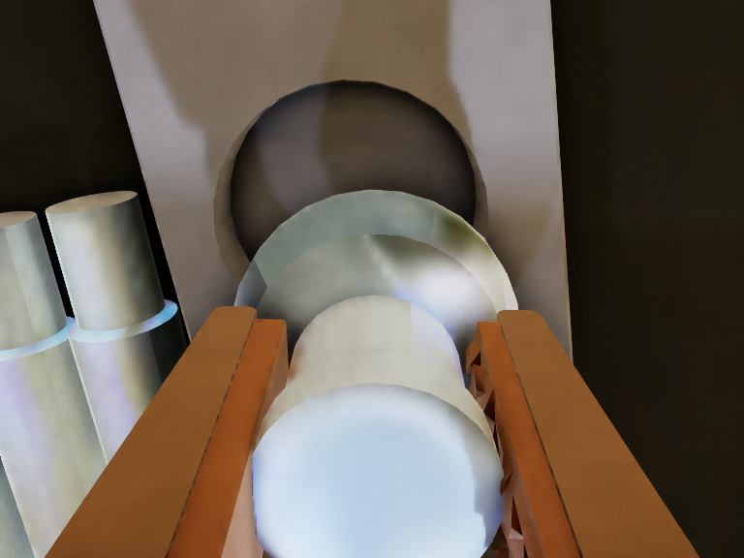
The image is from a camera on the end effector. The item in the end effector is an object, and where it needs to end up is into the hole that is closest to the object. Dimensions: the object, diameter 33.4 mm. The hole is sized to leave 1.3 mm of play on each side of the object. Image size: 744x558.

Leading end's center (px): [375, 325]
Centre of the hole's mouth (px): [351, 223]
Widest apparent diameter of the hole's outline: 275 px
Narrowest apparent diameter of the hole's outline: 265 px
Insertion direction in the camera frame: [0.00, -0.34, 0.94]
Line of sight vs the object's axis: 23.0 degrees
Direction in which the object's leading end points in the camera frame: [0.01, -0.32, 0.95]
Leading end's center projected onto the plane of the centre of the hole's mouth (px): [374, 295]
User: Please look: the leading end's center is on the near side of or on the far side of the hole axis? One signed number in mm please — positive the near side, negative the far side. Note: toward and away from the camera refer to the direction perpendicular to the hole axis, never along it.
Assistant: -10.1
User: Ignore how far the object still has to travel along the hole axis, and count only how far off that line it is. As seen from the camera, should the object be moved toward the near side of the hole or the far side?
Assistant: near
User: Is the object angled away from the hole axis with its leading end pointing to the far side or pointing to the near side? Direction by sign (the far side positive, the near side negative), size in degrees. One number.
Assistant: 1.1
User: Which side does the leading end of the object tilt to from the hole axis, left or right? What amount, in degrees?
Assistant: Right, 0.5 degrees
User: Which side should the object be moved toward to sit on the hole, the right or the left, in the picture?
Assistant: left
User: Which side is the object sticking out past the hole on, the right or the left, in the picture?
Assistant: right
